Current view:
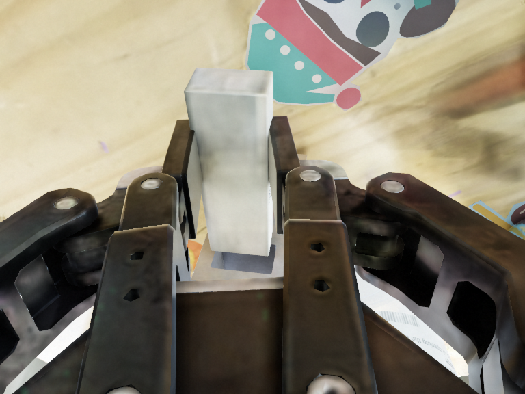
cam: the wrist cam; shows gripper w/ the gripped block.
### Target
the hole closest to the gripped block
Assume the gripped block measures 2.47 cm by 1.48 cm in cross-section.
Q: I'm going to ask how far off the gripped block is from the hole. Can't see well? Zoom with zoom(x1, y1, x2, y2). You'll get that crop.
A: zoom(70, 40, 370, 340)
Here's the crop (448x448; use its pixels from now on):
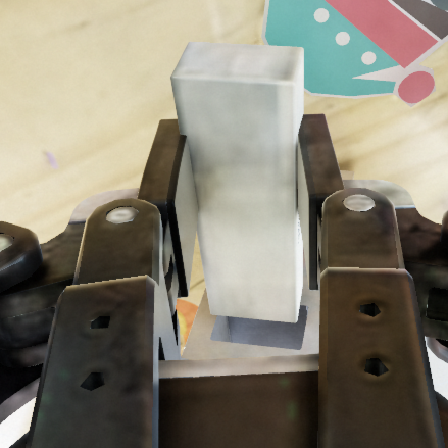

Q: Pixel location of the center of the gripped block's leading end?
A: [257, 299]

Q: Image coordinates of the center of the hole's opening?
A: [260, 322]

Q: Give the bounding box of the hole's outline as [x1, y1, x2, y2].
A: [209, 297, 309, 350]

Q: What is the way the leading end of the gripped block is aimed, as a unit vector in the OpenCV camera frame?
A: [0.01, 0.71, 0.71]

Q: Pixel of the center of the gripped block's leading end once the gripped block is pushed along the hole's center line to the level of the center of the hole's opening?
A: [258, 306]

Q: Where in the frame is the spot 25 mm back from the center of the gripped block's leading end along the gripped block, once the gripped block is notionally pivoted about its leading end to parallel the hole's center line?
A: [251, 235]

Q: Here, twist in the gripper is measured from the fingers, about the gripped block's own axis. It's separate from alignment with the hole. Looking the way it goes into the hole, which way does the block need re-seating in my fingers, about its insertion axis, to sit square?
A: Counterclockwise

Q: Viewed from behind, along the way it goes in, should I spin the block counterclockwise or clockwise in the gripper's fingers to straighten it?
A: counterclockwise

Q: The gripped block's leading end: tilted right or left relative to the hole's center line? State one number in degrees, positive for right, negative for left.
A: -1

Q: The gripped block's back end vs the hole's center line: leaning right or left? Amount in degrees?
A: 1 degree right

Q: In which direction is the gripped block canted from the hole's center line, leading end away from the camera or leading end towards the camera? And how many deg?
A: 2 degrees away

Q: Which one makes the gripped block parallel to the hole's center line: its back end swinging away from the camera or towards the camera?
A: away

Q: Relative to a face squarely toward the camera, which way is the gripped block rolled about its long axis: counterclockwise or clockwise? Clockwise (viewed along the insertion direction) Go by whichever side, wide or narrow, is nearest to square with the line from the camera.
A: clockwise

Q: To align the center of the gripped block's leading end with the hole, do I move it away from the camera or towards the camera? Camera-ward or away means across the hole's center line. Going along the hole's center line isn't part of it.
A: towards

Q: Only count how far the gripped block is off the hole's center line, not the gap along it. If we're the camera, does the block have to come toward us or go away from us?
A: toward us
